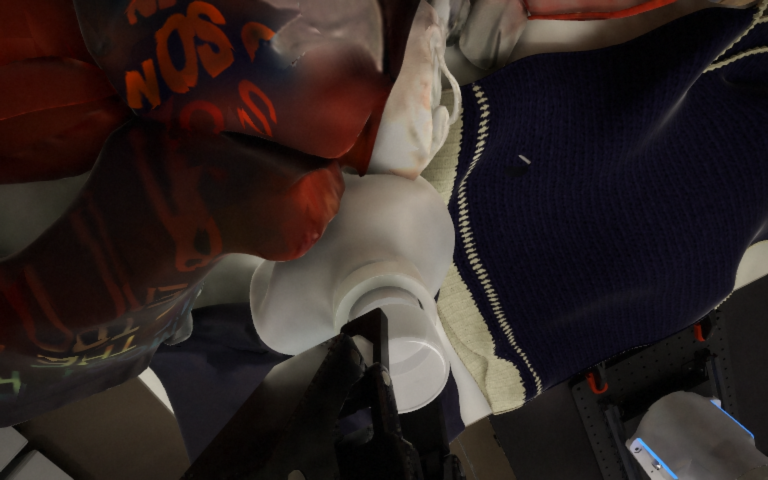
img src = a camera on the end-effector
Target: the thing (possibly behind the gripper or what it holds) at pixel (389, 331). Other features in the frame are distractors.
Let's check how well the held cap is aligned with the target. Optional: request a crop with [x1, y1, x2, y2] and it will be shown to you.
[320, 230, 470, 380]
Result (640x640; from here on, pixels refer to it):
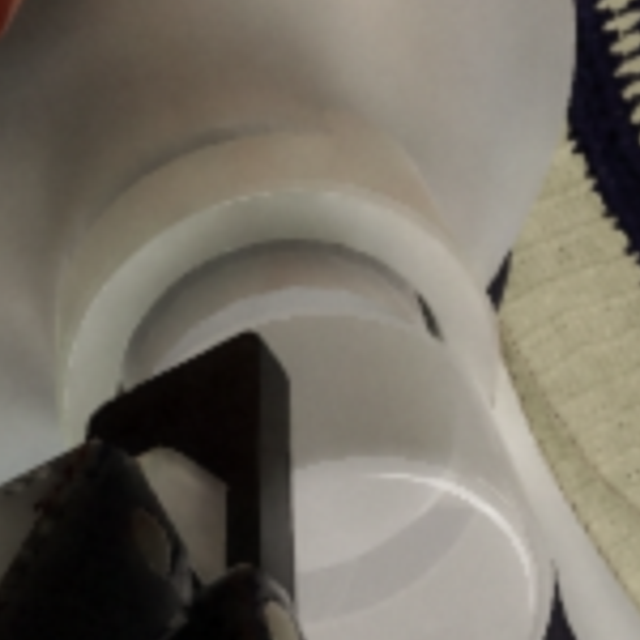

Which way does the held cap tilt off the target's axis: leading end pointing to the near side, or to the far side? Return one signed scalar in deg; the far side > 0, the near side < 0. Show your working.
If it were straight, the held cap would be seen about 34° from end-on
It's seen about 37° from end-on
Its rear end leans 37 - 34 = 3° to the far side, so its leading end points to the near side
Answer: -3

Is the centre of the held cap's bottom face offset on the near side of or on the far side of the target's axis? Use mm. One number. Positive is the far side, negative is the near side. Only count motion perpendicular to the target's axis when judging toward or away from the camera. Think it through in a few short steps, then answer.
Leading end at (307, 475), target at (296, 434)
Gap along the axis ≈ 8.3 mm
Pushed straight on, it lands at (297, 436)
Its miss has a component of 1.9 px to the far side
Scale that way ≈ 7.02 px/mm
Offset = 1.9 / 7.02 = 0.3 mm
Answer: 0.3

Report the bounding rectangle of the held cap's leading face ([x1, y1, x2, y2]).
[111, 305, 496, 631]

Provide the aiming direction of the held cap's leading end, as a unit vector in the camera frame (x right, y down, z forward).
[-0.15, -0.35, 0.92]

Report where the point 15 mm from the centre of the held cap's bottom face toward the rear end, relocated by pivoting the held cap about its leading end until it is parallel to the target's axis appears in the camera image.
(328, 552)

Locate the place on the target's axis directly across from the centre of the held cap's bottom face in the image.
(307, 472)
